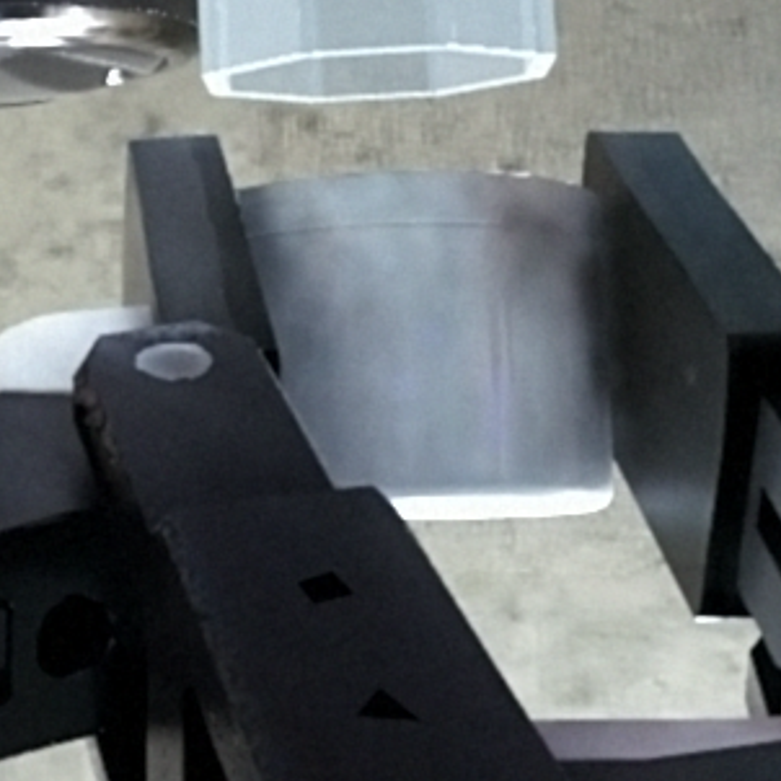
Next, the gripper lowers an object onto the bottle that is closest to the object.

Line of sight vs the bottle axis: 82 degrees
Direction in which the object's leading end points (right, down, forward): [0.00, -0.97, 0.23]
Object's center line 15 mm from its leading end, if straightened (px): [401, 398]
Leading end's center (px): [392, 208]
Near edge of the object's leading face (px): [390, 167]
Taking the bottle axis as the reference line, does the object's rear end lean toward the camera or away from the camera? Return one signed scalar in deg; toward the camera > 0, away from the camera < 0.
+6
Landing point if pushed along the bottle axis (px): [386, 99]
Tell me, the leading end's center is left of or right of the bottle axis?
Right
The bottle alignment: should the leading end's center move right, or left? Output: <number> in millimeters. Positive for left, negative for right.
+1
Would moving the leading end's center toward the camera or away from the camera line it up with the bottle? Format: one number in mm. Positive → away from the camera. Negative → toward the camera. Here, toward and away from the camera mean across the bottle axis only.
-13
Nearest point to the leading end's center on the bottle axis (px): [382, 194]
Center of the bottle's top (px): [376, 76]
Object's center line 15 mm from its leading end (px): [400, 397]
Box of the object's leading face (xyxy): [189, 166, 599, 243]
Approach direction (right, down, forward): [-0.03, -0.99, 0.14]
